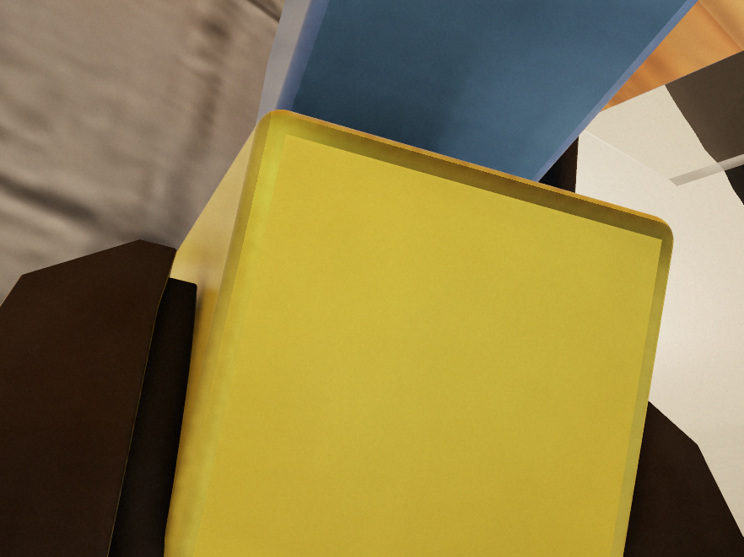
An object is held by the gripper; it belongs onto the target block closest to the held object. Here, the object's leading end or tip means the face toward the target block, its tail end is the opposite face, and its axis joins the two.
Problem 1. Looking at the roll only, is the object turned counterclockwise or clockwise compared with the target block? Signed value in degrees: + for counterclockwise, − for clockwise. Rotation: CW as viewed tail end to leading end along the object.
-3.0

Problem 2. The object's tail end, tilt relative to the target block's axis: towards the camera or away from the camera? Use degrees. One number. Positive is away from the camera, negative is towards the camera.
17.1

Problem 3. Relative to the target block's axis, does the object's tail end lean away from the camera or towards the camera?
Away

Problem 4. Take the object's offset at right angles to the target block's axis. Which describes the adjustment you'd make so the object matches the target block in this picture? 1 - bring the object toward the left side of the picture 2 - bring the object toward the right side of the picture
2

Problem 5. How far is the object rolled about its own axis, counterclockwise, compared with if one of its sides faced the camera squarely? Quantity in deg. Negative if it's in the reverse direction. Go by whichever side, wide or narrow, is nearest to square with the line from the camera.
-13.6

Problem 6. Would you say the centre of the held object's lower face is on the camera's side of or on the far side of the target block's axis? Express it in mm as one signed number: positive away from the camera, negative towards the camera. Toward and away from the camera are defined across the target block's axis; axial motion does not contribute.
0

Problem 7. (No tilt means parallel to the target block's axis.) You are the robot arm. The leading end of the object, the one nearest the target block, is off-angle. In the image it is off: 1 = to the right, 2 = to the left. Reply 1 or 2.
1

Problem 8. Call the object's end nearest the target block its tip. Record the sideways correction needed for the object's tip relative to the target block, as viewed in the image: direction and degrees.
Left, 4.8°
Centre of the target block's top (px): (419, 139)
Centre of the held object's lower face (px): (353, 235)
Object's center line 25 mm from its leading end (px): (296, 504)
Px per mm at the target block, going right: 10.3
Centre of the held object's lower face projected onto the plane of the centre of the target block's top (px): (366, 131)
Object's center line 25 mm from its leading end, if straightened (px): (317, 502)
